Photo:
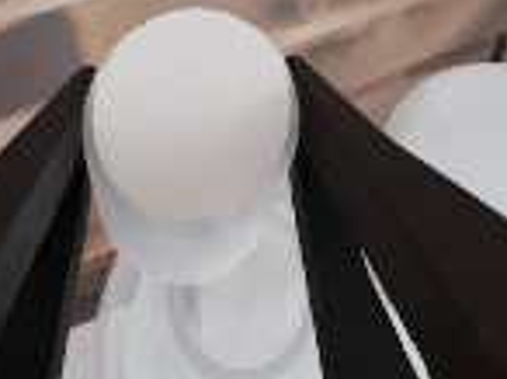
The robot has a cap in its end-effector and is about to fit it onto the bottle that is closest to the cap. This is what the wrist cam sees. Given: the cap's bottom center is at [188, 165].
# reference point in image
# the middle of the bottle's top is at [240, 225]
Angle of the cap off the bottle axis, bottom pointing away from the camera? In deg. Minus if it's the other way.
11
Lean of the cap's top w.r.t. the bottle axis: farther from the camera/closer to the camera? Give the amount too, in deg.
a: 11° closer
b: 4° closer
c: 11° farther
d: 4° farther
a
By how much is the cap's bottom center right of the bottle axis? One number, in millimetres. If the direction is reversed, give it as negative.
-10.1
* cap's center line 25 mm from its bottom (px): [191, 112]
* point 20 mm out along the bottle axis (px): [240, 175]
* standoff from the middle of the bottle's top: 23.6 mm
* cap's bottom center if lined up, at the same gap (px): [240, 165]
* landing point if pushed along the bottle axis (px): [194, 226]
